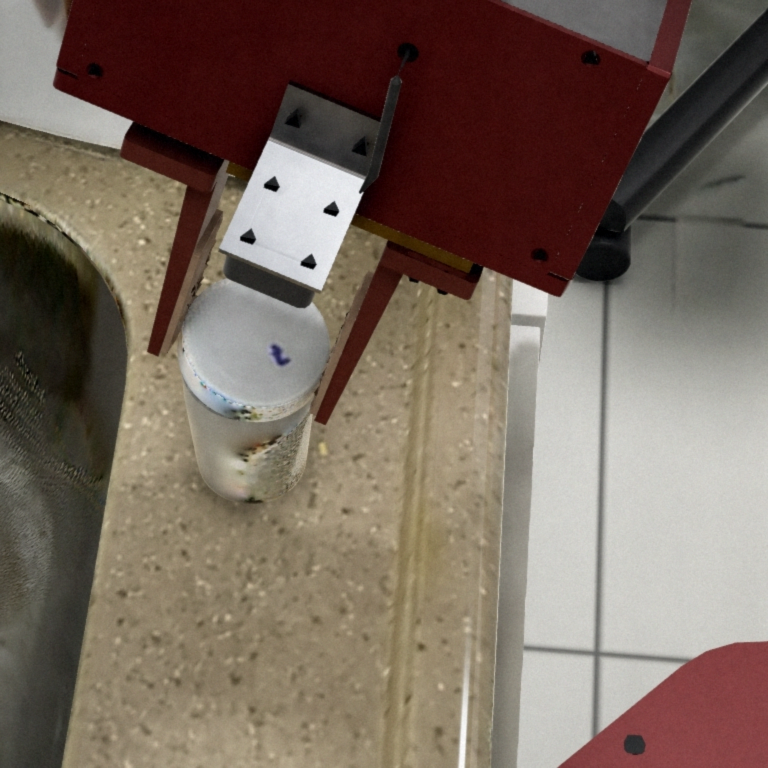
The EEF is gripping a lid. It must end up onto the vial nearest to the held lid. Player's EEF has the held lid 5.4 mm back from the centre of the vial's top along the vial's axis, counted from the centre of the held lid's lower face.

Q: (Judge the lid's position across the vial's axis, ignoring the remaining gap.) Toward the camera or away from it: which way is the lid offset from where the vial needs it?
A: Toward
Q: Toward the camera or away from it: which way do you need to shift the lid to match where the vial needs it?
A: Away
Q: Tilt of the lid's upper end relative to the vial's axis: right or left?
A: Right
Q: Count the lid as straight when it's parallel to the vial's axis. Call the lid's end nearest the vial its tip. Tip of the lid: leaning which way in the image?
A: Left
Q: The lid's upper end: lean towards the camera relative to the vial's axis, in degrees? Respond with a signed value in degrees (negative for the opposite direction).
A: 8
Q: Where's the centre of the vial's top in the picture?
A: [248, 363]
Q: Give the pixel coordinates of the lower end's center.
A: [251, 355]
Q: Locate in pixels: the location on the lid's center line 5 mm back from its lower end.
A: [254, 347]
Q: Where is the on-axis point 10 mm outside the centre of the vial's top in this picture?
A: [248, 343]
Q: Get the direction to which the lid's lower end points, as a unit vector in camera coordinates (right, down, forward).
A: [-0.20, 0.43, 0.88]
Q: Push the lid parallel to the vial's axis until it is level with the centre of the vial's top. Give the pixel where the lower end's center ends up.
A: [251, 365]
